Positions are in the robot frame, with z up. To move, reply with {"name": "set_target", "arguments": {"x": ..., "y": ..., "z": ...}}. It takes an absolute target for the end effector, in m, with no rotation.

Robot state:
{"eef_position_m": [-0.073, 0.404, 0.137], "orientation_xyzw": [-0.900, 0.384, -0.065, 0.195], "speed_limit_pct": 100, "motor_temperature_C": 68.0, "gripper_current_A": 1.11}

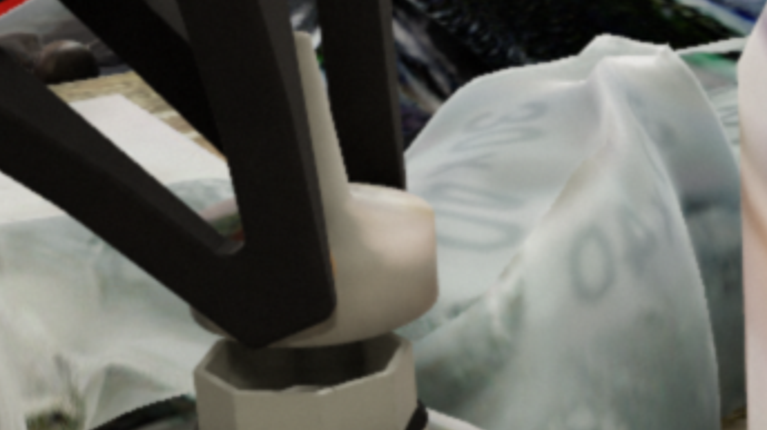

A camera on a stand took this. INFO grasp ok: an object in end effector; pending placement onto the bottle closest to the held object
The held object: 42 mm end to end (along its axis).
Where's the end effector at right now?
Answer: [-0.073, 0.404, 0.137]
